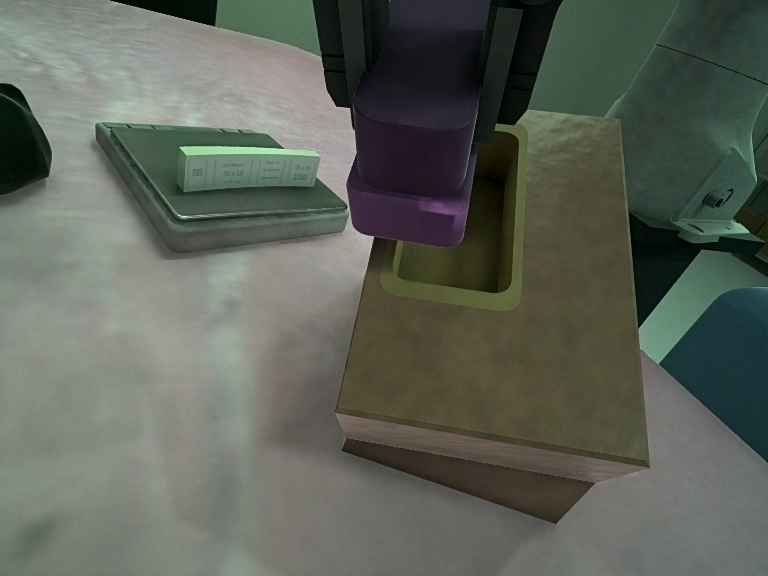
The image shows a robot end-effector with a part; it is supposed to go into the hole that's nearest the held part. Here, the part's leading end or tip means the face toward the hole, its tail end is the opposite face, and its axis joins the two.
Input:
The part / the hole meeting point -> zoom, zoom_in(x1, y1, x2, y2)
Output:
zoom_in(240, 0, 700, 460)
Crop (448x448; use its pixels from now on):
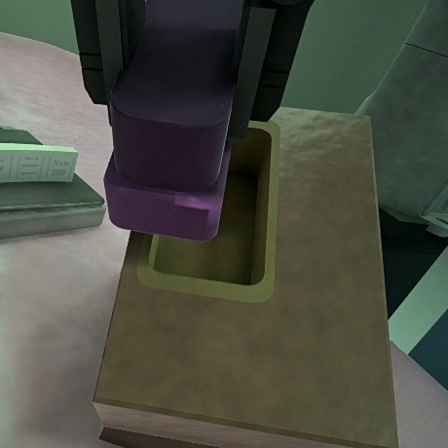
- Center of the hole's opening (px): [214, 194]
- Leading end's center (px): [177, 161]
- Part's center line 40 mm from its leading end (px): [187, 44]
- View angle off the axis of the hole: 39 degrees
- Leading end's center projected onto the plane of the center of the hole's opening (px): [176, 180]
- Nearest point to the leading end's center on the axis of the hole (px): [218, 175]
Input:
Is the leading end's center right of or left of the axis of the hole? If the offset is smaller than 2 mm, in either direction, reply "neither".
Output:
Left
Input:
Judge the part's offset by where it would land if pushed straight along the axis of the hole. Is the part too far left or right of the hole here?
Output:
left
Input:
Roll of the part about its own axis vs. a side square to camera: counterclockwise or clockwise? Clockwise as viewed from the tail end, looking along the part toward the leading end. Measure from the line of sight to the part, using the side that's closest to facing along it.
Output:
Clockwise
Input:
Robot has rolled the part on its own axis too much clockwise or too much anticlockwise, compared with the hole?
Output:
clockwise
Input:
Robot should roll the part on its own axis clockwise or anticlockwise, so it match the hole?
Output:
anticlockwise
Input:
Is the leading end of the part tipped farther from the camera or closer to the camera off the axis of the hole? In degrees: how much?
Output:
Closer, 3 degrees
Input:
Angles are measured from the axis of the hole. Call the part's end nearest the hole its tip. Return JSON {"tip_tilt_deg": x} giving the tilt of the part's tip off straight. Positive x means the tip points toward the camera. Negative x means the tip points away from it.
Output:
{"tip_tilt_deg": 3}
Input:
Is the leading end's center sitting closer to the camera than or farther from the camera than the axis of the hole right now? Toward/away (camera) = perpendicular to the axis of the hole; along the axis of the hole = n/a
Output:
Farther
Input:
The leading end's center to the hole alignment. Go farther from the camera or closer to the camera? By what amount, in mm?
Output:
Closer, 3.9 mm
